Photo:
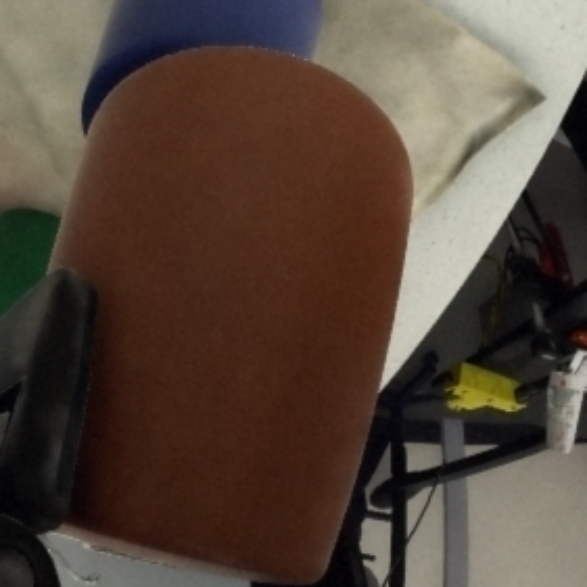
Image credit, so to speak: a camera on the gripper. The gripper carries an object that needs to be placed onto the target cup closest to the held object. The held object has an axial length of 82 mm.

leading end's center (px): (245, 189)
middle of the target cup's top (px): (179, 139)
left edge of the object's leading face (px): (89, 149)
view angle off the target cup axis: 39°
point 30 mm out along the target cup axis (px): (153, 226)
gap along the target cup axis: 0.0112 m
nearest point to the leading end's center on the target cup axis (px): (170, 168)
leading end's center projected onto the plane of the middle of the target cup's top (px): (249, 159)
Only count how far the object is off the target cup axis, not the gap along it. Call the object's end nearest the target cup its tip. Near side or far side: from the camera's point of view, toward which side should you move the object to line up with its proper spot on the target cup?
Near side
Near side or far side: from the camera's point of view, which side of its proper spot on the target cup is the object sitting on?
Far side
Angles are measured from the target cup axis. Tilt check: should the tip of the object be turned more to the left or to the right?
left
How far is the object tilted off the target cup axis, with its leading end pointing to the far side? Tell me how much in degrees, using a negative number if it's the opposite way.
-4
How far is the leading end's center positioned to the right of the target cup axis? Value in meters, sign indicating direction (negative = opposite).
0.0183
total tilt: 5°
